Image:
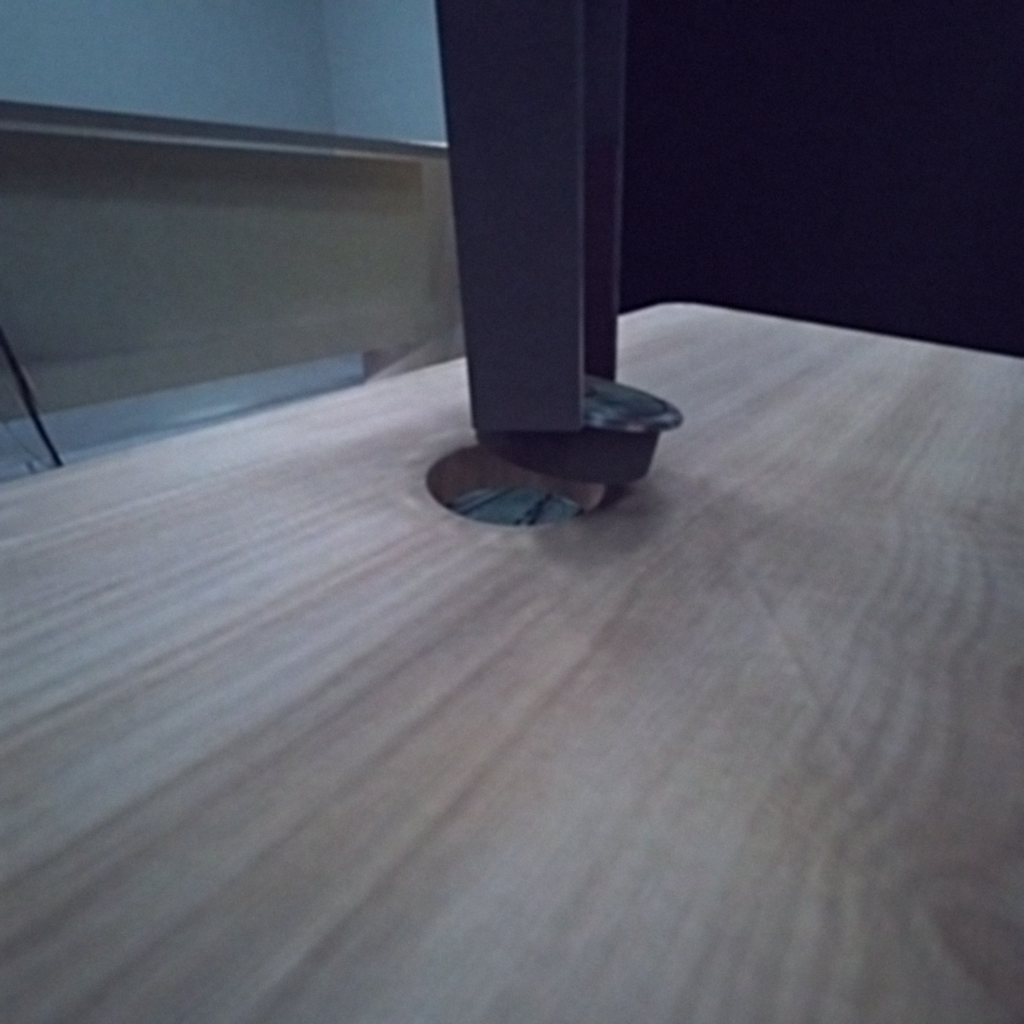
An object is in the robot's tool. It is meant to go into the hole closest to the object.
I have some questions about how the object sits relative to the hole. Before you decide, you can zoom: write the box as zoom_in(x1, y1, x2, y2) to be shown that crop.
zoom_in(360, 260, 790, 690)
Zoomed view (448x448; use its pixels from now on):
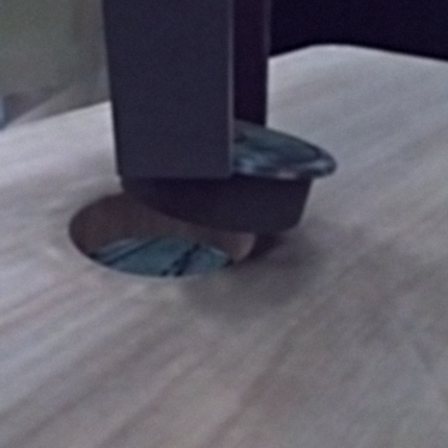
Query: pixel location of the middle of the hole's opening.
x=162, y=225
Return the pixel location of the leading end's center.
x=210, y=197
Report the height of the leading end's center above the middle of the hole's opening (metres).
0.0093
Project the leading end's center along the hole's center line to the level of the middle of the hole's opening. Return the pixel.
x=207, y=232
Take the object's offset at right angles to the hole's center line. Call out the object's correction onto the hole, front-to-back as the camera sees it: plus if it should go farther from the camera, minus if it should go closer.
+2.0 mm
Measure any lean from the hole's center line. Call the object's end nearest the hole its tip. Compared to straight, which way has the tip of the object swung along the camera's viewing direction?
Toward the camera
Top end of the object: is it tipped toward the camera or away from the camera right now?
away
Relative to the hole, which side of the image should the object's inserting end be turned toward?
Right
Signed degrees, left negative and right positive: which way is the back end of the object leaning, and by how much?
+8°
